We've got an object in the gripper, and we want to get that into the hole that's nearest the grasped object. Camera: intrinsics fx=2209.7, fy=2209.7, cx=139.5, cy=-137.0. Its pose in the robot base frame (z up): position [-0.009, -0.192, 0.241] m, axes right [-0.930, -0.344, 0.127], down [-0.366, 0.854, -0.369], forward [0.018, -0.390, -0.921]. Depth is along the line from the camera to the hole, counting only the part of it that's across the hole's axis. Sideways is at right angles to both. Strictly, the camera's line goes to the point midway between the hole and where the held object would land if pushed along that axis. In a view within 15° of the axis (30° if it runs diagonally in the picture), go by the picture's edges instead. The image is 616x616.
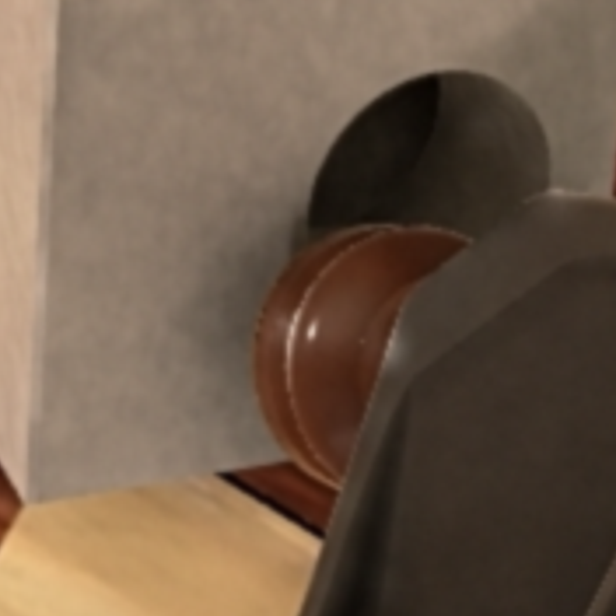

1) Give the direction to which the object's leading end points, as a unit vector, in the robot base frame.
[0.28, -0.15, -0.95]
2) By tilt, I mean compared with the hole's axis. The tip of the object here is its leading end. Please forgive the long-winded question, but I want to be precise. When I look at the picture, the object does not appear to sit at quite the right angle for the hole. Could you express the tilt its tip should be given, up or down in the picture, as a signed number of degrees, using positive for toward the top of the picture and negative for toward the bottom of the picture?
+15°
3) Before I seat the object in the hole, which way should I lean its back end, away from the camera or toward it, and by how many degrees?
Away from the camera, by 17 degrees.
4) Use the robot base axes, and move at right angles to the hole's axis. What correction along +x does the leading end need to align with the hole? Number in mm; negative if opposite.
-4
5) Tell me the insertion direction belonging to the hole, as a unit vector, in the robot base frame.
[0.46, -0.45, -0.76]
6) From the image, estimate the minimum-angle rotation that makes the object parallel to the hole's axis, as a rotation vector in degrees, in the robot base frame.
[-19, -13, -4]
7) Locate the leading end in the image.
[372, 357]
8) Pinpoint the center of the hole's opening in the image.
[431, 199]
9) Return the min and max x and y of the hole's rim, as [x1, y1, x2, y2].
[308, 70, 550, 324]
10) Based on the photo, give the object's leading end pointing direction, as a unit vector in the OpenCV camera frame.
[-0.33, 0.12, 0.93]
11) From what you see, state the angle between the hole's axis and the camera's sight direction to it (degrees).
38
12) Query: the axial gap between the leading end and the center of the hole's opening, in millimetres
6
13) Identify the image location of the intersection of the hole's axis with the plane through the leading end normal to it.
[478, 238]
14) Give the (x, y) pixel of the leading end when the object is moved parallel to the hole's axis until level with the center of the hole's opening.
[330, 313]
